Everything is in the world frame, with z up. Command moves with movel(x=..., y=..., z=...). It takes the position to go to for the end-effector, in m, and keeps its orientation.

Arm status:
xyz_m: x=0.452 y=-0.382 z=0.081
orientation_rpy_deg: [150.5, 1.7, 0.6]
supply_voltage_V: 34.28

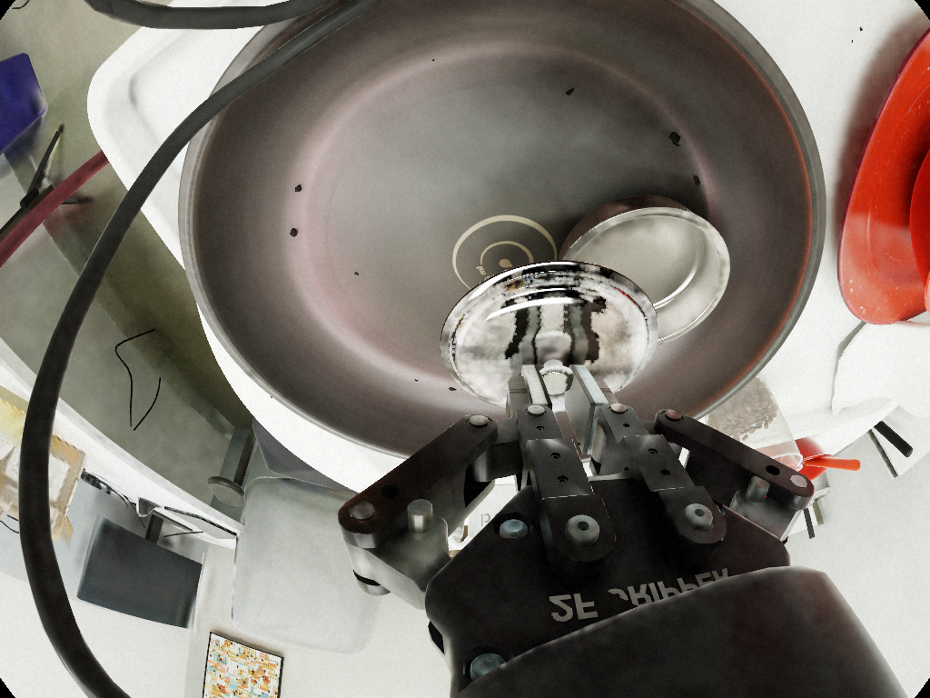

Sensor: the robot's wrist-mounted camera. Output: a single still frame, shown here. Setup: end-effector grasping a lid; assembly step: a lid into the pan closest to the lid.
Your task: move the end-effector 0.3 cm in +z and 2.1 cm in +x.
movel(x=0.473, y=-0.382, z=0.084)

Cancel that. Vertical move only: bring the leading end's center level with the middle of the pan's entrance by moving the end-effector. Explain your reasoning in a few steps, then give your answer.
Now at x=0.452 y=-0.382 z=0.081
Move by x=0.000 y=0.000 z=-0.006
x: 0.452 + 0.000 = 0.452
y: -0.382 + 0.000 = -0.382
z: 0.081 - 0.006 = 0.075
Final answer: movel(x=0.452, y=-0.382, z=0.075)
